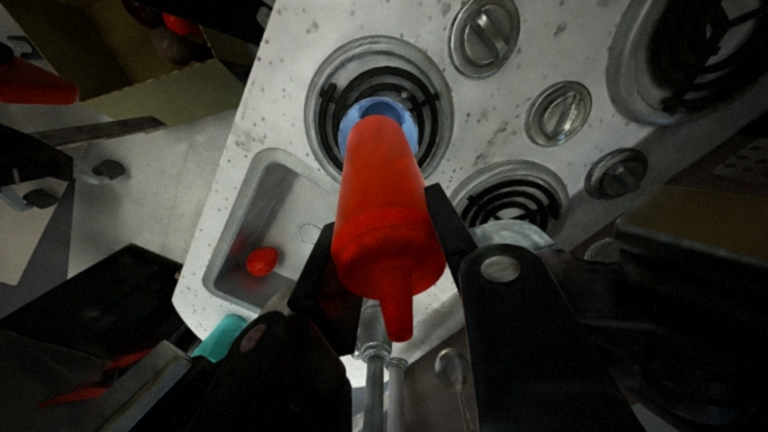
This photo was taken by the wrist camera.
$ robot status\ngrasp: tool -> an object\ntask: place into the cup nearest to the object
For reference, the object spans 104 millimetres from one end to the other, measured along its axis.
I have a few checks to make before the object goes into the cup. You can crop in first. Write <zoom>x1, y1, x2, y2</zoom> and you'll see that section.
<zoom>190, 0, 550, 360</zoom>
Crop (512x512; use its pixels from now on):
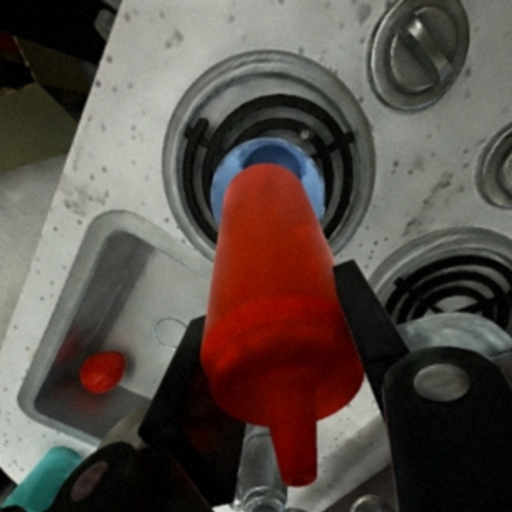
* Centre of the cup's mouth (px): (268, 202)
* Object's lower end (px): (265, 206)
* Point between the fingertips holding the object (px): (283, 314)
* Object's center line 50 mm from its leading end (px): (274, 276)
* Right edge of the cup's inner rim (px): (323, 202)
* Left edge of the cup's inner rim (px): (213, 202)
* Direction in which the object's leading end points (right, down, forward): [-0.07, -0.64, 0.77]
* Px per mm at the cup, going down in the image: 2.5

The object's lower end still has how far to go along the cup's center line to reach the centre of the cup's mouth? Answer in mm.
Can't tell exactly from nearly end-on: about 0 to 10 mm. A look from the side would settle it.
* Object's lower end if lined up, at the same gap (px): (267, 206)
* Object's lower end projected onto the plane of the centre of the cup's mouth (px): (266, 202)
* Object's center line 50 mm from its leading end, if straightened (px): (258, 245)

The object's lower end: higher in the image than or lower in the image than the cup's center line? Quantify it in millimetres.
0 mm

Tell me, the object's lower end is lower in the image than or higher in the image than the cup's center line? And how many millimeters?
0 mm

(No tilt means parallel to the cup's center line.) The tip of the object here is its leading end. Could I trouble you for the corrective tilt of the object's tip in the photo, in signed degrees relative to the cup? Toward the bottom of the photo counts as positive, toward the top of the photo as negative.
+11°
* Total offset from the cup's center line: 1 mm
